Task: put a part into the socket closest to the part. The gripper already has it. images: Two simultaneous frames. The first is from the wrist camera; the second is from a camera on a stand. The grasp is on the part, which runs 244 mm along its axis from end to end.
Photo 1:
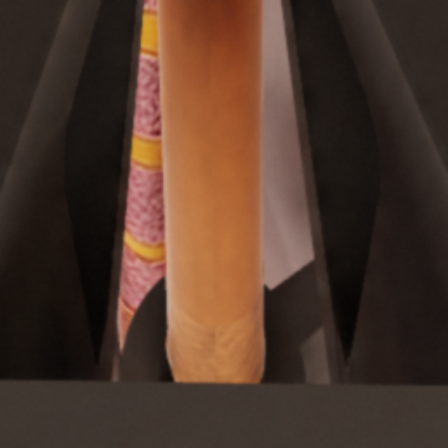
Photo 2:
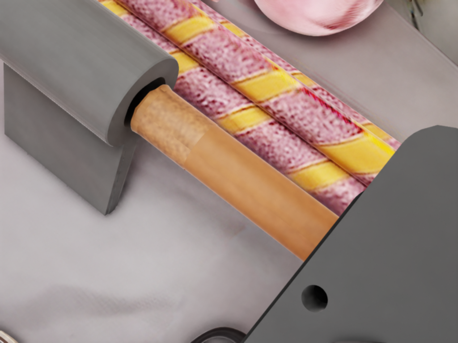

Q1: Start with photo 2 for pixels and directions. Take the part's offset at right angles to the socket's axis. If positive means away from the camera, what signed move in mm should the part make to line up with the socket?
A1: -2.3 mm
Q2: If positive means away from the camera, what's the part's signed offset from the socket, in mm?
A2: +2.3 mm
